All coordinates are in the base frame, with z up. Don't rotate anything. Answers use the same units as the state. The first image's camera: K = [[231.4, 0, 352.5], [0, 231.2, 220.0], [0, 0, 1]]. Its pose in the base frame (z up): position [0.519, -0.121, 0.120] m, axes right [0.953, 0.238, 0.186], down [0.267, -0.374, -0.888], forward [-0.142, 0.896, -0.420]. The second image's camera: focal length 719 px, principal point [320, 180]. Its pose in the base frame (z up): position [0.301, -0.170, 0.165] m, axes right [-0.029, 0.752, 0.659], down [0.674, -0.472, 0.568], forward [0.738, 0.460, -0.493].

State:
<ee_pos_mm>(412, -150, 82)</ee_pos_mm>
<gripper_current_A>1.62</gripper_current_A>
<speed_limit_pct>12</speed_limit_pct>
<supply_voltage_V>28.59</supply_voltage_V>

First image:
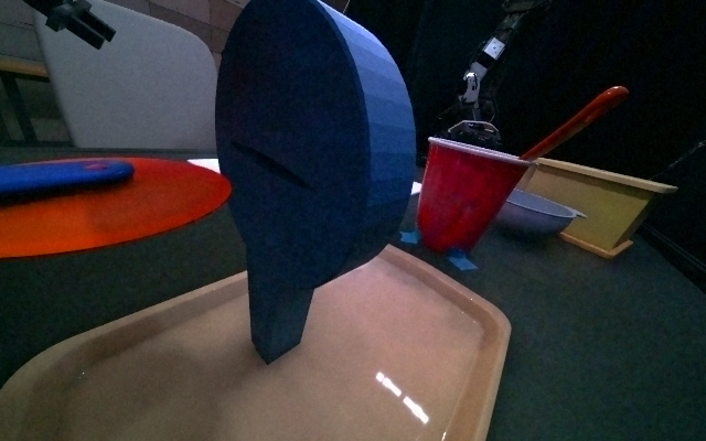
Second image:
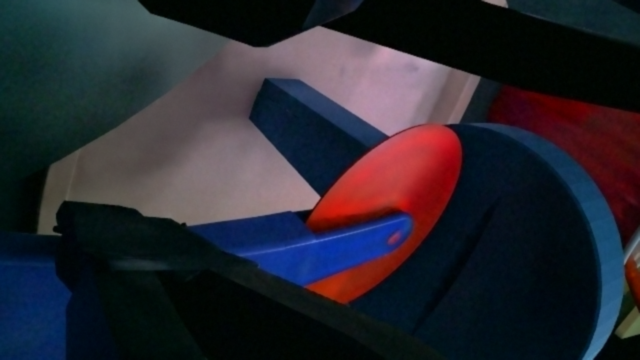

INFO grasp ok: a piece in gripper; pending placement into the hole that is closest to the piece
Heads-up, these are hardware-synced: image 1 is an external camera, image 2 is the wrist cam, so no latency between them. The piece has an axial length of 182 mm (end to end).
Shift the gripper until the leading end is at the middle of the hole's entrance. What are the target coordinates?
(428, -151, 92)
